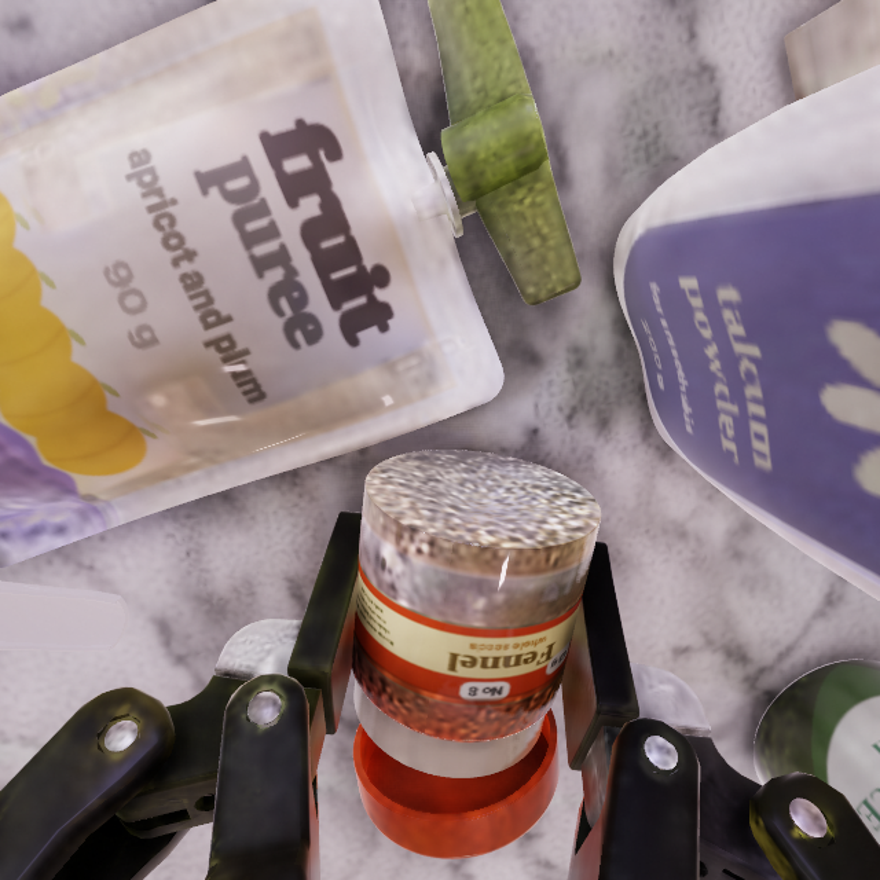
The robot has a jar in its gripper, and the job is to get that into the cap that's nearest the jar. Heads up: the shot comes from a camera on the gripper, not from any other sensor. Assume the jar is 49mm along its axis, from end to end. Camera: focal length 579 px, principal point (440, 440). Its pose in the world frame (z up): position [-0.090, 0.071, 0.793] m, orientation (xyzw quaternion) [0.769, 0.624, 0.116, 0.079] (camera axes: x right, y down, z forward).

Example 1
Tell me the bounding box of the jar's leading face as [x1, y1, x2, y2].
[354, 634, 543, 778]
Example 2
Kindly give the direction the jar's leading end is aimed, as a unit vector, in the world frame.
[0.95, -0.31, -0.07]
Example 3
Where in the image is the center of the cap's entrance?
(453, 729)
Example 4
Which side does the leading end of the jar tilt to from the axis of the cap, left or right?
left
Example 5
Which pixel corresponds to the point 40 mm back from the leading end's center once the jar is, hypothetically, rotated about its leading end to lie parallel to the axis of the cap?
(425, 523)
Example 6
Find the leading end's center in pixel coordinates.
(448, 695)
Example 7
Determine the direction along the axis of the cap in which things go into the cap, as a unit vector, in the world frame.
[1.00, -0.08, 0.01]
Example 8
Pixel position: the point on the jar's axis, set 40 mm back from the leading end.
(475, 528)
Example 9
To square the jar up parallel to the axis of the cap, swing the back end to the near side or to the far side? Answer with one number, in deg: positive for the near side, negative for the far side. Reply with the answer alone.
-4
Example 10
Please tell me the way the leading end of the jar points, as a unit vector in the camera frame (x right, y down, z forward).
[-0.12, 0.94, 0.32]
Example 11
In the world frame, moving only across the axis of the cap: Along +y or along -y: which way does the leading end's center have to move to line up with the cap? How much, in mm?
0 mm
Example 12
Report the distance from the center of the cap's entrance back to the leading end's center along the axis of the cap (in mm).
8 mm
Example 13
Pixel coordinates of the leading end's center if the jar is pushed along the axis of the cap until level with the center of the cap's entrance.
(453, 727)
